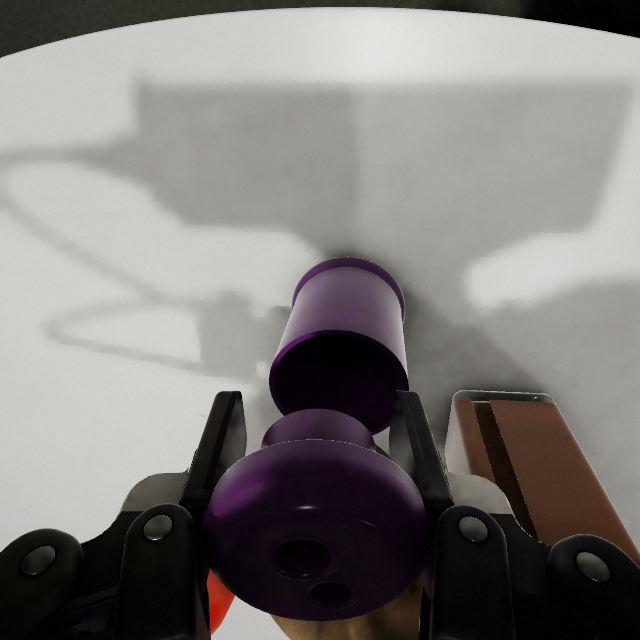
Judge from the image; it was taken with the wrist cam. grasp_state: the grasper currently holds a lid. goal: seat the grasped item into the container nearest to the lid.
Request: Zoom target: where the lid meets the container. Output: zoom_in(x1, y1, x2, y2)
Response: zoom_in(100, 260, 480, 640)
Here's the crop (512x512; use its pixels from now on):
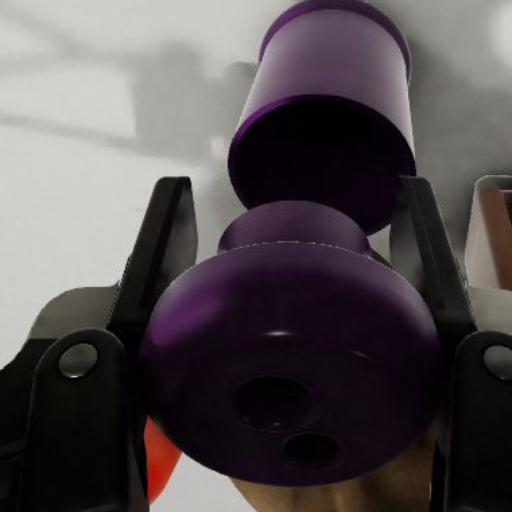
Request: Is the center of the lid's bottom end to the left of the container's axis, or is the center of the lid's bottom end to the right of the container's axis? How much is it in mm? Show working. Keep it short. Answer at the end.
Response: Leading end at [294, 259], container at [320, 174]
Gap along the axis ≈ 25.0 mm
Pushed straight in, it lands at [307, 174]
Its miss has a component of 12.3 px left
Scale that way ≈ 4.43 px/mm
Offset = 12.3 / 4.43 = 2.8 mm
So: Left, 2.8 mm
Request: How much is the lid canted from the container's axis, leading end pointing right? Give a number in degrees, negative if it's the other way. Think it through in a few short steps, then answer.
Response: Leading end at [294, 259]
30 mm back along its center line: [289, 423]
If it were straight, that would be at [268, 422]
The difference has a component of 21.1 px right
At about 7.11 px/mm, that's 21.1 / 7.11 = 3.0 mm
Its tail end leans asin(3.0 / 30) = 6° that way, so its leading end points left
So: -6
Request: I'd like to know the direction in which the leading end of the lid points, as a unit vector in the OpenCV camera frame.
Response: [0.02, -0.49, 0.87]
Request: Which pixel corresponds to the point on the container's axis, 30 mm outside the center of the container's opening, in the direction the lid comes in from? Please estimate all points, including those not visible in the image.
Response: [306, 281]
